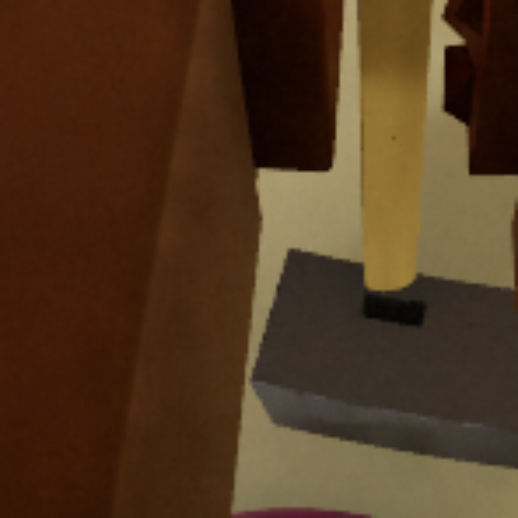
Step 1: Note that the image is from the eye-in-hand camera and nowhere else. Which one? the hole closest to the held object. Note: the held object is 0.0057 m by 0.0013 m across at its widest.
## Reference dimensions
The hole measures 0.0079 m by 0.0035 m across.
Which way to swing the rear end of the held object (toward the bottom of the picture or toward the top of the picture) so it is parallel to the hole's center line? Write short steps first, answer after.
Leading end at [389, 285]
50 mm back along its center line: [393, 65]
If it were straight, that would be at [396, 133]
The difference has a component of 70.4 px toward the top of the picture
At about 10.52 px/mm, that's 70.4 / 10.52 = 6.7 mm
Its rear end leans asin(6.7 / 50) = 8° that way, so its leading end points toward the bottom of the picture
Final answer: Down
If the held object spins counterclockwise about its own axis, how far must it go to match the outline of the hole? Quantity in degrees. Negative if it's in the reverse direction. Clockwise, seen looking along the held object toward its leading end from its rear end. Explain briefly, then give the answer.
Across its leading end, its midline runs from [368, 288] to [410, 282]
Matched to the hole, that would run from [368, 281] to [410, 289]
So it's rolled about 21° counterclockwise
Final answer: -21
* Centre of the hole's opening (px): [392, 309]
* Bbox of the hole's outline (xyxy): [358, 291, 426, 327]
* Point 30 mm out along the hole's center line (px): [396, 245]
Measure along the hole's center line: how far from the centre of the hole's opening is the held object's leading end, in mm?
Unclear when looking along the axis: roughly 1 to 17 mm. A side view would settle it.
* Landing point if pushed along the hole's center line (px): [388, 308]
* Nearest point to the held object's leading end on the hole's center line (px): [394, 286]
